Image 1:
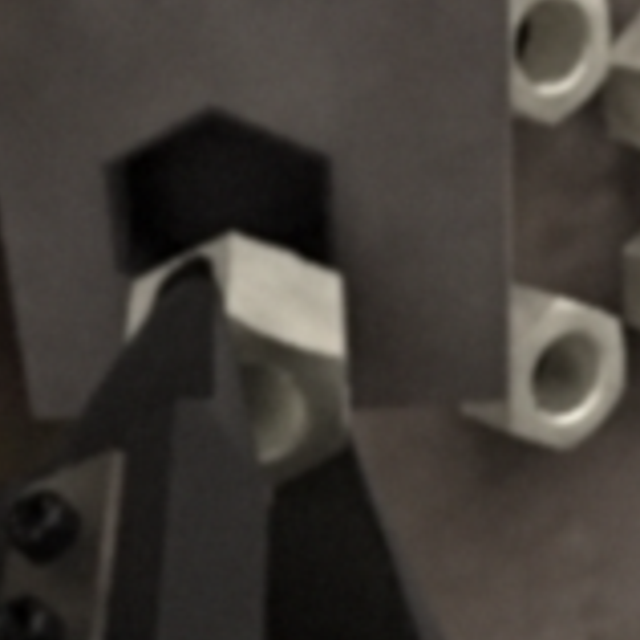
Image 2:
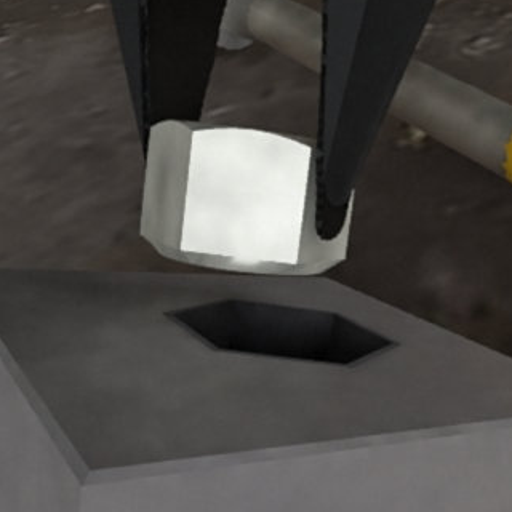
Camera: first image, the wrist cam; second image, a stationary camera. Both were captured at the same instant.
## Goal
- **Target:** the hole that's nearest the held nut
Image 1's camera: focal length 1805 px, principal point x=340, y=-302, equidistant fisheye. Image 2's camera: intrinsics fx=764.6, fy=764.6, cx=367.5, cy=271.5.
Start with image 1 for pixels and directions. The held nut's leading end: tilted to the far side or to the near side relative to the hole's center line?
Near side

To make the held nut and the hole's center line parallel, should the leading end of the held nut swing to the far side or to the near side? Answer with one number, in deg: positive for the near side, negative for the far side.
-3

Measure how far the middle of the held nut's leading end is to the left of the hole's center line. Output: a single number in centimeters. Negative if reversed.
-0.26

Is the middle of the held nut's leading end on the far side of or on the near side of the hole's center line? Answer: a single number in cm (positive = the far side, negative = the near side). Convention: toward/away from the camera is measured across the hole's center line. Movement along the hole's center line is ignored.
0.80

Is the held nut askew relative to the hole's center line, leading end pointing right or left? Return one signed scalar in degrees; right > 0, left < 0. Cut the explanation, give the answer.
0

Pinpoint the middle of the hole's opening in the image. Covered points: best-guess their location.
x=221, y=215

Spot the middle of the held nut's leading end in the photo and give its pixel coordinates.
x=241, y=316

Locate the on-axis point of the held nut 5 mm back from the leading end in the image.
x=240, y=349

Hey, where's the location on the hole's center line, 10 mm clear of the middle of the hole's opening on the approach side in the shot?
x=216, y=274

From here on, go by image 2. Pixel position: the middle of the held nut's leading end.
x=242, y=260

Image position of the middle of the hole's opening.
x=284, y=328

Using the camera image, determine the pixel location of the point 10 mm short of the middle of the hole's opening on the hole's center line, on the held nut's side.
x=298, y=235

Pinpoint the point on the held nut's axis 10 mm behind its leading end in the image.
x=252, y=170

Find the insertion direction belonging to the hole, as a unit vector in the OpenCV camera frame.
[-0.16, 0.97, 0.17]

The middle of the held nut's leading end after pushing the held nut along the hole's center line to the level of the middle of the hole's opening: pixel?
x=235, y=308

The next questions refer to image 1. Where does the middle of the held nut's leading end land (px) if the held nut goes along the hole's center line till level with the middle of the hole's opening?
x=243, y=283

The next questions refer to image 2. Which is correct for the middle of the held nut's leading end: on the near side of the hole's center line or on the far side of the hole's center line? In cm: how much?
0.63 cm to the far side

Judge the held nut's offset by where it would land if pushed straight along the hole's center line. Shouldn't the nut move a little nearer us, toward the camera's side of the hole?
Yes
